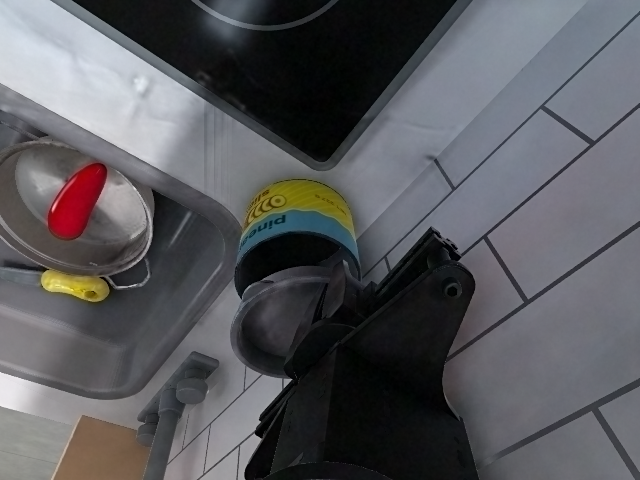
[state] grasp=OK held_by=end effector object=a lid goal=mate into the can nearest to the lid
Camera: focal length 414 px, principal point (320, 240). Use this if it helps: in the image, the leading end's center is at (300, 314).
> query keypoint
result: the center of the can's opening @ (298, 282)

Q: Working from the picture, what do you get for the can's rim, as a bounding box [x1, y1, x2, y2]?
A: [238, 234, 358, 322]
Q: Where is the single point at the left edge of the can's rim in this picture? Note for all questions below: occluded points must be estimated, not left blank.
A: (237, 282)
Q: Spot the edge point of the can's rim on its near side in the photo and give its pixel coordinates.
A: (298, 233)
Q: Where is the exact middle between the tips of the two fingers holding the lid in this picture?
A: (350, 286)
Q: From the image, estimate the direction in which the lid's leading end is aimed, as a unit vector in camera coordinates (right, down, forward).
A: [-0.19, -0.57, 0.80]
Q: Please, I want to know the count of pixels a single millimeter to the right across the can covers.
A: 2.0
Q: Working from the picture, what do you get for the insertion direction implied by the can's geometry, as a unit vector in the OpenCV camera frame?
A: [-0.04, -0.61, 0.79]
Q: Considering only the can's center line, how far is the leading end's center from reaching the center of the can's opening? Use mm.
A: 18.8 mm
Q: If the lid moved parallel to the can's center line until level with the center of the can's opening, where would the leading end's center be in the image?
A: (300, 286)
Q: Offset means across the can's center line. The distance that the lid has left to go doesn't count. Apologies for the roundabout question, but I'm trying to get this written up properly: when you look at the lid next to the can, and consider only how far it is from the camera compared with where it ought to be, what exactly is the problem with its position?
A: It's too far from the camera
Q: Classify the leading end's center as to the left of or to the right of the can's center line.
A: right
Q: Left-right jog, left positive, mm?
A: 1.0 mm
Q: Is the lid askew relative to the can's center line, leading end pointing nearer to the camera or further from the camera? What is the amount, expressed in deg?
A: 2 deg further
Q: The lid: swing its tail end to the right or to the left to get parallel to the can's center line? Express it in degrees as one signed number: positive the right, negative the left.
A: -9
